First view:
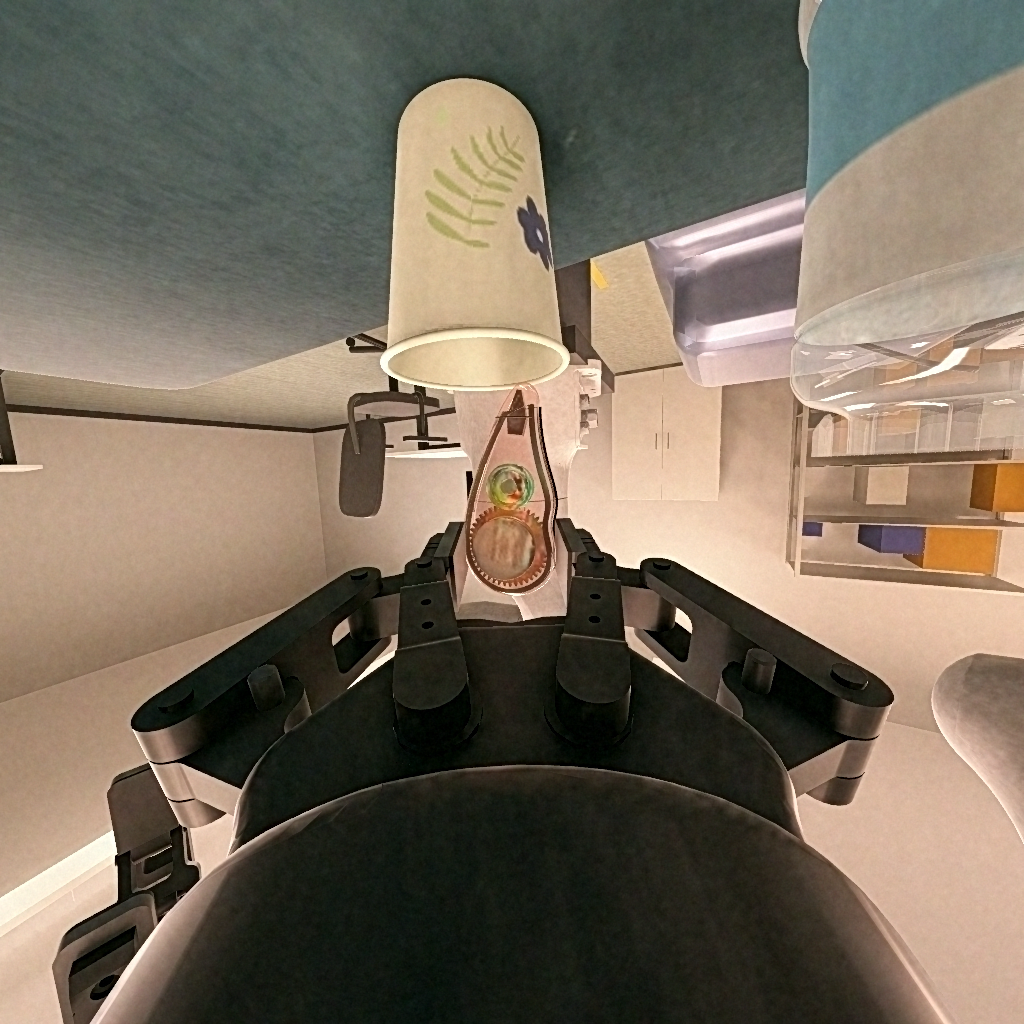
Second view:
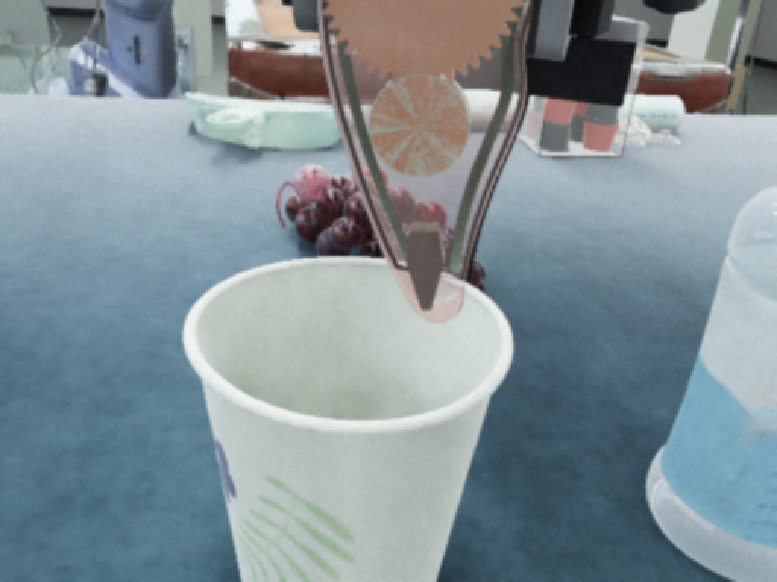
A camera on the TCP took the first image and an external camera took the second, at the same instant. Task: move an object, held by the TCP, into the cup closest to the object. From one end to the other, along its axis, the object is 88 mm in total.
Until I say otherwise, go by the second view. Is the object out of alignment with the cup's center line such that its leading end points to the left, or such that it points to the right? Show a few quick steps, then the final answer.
Leading end at (438, 313)
50 mm back along its center line: (439, 81)
If it were straight, that would be at (466, 82)
The difference has a component of 27.2 px to the left
At about 5.27 px/mm, that's 27.2 / 5.27 = 5.2 mm
Its tail end leans asin(5.2 / 50) = 6° that way, so its leading end points to the right
So: Right

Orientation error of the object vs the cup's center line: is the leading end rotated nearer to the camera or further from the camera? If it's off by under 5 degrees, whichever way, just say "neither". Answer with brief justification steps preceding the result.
Leading end at (438, 313)
50 mm back along its center line: (439, 81)
If it were straight, that would be at (466, 82)
The difference has a component of 0.3 px further from the camera
At about 0.94 px/mm, that's 0.3 / 0.94 = 0.3 mm
Its tail end leans asin(0.3 / 50) = 0° that way
So: neither

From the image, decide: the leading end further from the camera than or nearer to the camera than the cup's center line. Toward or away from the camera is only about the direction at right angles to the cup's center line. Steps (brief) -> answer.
The second view: leading end at (438, 313), cup at (357, 322)
The first view: leading end at (525, 384), cup at (480, 370)
Let g be the gap along the axis, d the offset away from the second view's camera, and s the offset to the right in the second view
s ≈ 18.1 mm
In the second view it looks 3.1 mm out along the axis: 0.87 g + 0.49 d - 0.03 s = 3.1
In the first view it looks 5.6 mm out along the axis: 0.97 g - 0.25 d - 0.08 s = 5.6
Solving: g = 6.3 mm, d = -3.8 mm
So: Nearer
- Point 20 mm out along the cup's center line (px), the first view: (482, 420)
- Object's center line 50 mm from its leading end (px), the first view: (517, 505)
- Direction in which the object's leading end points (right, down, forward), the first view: [0.07, -0.99, -0.13]
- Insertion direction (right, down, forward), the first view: [-0.04, -0.99, -0.12]
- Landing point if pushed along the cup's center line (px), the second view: (435, 338)
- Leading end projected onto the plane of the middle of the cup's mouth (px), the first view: (525, 368)
